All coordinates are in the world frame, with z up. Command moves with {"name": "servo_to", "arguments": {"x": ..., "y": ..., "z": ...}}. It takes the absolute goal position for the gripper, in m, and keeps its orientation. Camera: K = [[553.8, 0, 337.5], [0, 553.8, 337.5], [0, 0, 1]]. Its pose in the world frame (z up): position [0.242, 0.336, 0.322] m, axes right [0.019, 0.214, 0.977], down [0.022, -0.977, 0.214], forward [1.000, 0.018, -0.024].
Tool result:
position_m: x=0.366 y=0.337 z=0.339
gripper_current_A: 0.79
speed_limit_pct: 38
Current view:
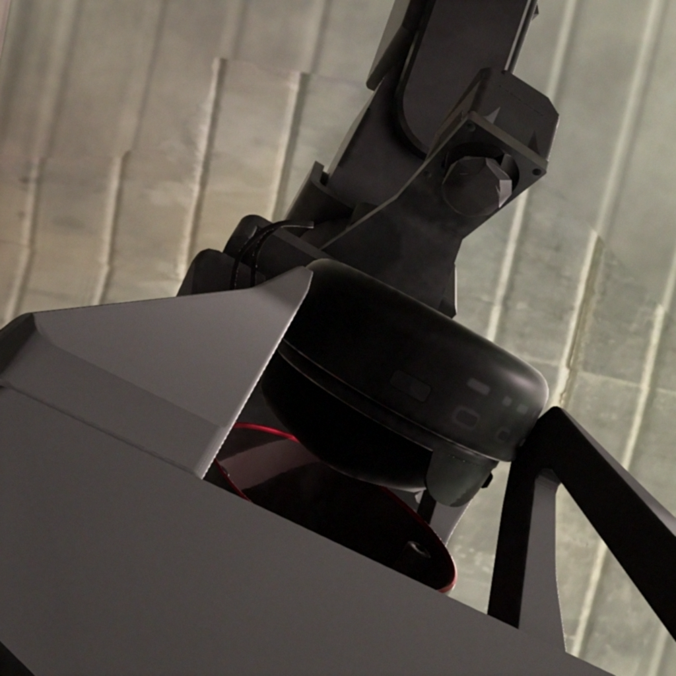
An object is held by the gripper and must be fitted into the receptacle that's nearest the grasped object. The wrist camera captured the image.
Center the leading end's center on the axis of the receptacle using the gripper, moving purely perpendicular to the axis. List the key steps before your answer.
Now at x=0.366 y=0.337 z=0.339
Move by x=-0.010 y=-0.002 z=0.004
x: 0.366 - 0.010 = 0.356
y: 0.337 - 0.002 = 0.335
z: 0.339 + 0.004 = 0.343
Final answer: {"name": "servo_to", "arguments": {"x": 0.356, "y": 0.335, "z": 0.343}}
